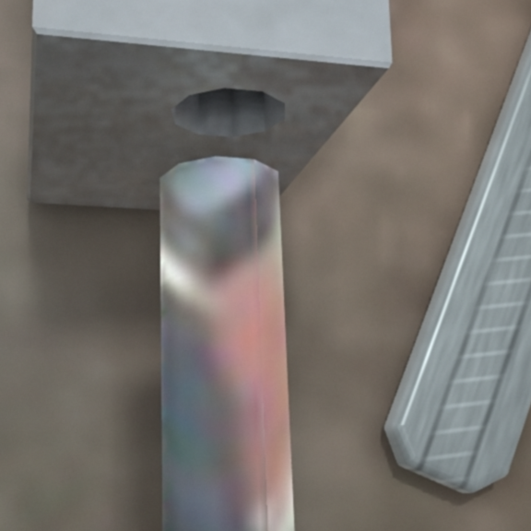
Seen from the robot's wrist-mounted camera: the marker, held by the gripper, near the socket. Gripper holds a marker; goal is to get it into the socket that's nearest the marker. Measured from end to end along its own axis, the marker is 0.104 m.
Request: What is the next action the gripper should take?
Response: Tilt the marker's back end 4 degrees farther from the camera, pivoting on its leading end. Shift the marker 1.2 mm right and 7.9 mm farther from the camera. Then push it straight in.
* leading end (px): (220, 181)
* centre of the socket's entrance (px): (228, 114)
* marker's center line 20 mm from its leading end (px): (224, 346)
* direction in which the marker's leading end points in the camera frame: [-0.02, -0.96, 0.26]
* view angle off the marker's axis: 66 degrees
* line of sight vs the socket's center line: 65 degrees
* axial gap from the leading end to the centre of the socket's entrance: 12.2 mm
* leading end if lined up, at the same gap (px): (230, 203)
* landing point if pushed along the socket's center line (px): (218, 86)
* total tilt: 4 degrees
